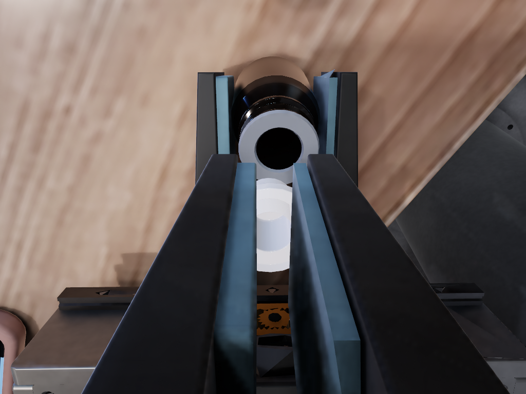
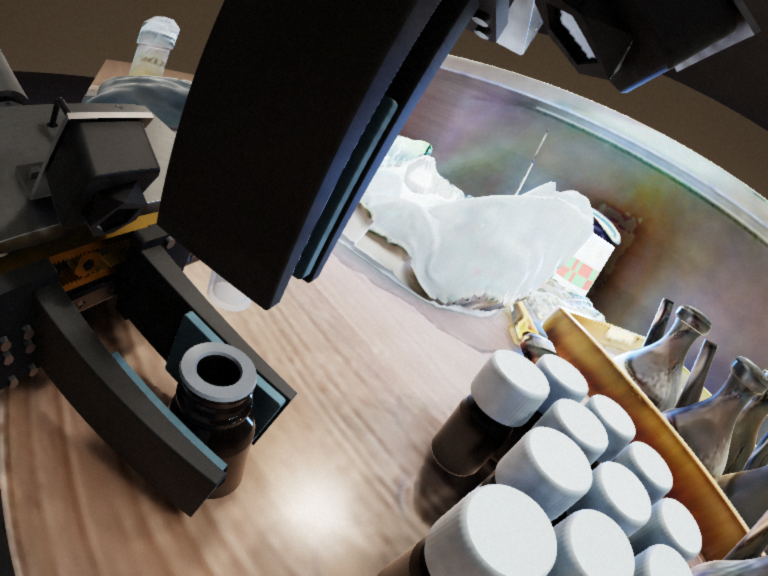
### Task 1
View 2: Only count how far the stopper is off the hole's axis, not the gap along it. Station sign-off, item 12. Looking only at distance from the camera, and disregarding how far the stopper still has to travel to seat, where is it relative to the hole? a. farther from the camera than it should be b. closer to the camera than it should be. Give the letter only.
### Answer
a
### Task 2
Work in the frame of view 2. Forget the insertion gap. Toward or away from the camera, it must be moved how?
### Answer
Toward the camera
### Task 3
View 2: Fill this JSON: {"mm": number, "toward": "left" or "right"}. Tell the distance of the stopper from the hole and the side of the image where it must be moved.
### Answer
{"mm": 1.0, "toward": "right"}
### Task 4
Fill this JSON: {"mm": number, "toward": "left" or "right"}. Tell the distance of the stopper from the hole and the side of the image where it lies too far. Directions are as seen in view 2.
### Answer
{"mm": 1.0, "toward": "left"}
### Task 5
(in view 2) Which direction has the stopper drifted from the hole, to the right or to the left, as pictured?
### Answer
It has drifted to the left.
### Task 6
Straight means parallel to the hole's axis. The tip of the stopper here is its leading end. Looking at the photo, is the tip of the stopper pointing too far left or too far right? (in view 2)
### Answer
It's pointing too far left.
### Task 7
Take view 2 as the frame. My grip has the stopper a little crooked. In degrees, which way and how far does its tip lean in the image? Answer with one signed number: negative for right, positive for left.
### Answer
3.7°
